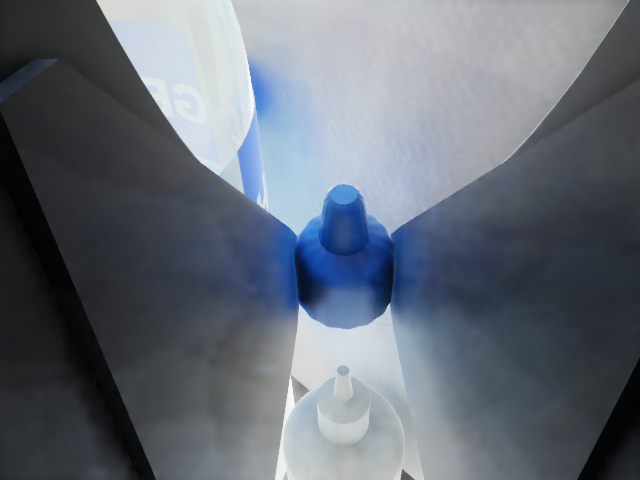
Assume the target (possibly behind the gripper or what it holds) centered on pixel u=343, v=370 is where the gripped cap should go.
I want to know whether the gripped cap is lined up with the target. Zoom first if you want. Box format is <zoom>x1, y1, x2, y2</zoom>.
<zoom>200, 100, 510, 410</zoom>
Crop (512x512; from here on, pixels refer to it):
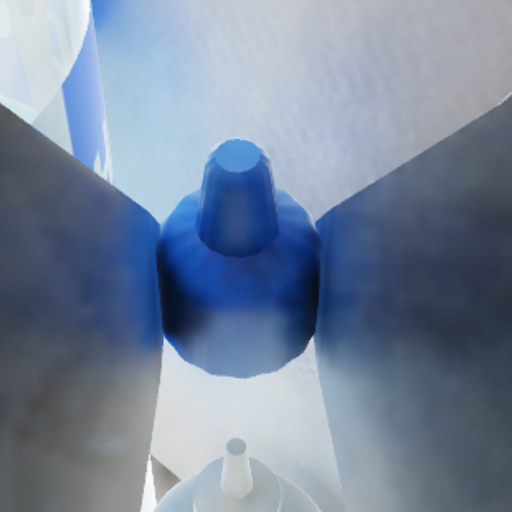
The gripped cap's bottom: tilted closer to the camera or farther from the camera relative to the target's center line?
farther
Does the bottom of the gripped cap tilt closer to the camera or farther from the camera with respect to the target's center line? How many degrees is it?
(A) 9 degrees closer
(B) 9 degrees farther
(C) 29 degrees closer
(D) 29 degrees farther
B
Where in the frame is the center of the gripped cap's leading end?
[238, 305]
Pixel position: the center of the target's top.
[236, 446]
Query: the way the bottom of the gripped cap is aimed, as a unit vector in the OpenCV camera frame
[0.04, 0.60, 0.80]
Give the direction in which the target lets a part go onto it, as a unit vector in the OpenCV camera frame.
[0.03, 0.71, 0.70]
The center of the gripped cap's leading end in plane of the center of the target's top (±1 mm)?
no
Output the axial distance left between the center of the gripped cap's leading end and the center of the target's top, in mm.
32
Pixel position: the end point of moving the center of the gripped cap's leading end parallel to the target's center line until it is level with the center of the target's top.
[239, 445]
